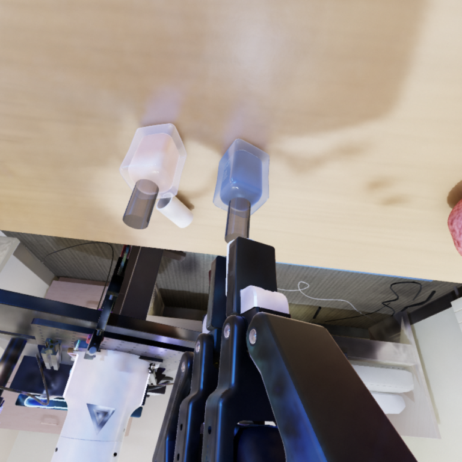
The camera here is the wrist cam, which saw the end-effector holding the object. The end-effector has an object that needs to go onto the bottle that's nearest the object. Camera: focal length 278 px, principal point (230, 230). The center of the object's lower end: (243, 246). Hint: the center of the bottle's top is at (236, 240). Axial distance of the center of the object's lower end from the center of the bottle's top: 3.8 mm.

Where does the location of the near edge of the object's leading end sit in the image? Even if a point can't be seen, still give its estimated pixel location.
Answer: (243, 237)

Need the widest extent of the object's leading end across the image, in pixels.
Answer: 32 px

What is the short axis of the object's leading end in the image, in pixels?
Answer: 17 px

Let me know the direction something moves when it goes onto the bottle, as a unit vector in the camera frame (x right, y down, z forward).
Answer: [0.09, -0.82, 0.56]

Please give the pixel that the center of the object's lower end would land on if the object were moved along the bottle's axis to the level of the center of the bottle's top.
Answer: (243, 240)

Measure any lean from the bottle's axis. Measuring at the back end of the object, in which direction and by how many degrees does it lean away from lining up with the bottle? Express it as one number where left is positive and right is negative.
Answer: -3°

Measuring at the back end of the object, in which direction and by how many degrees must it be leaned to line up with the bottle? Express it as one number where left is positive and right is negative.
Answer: +3°
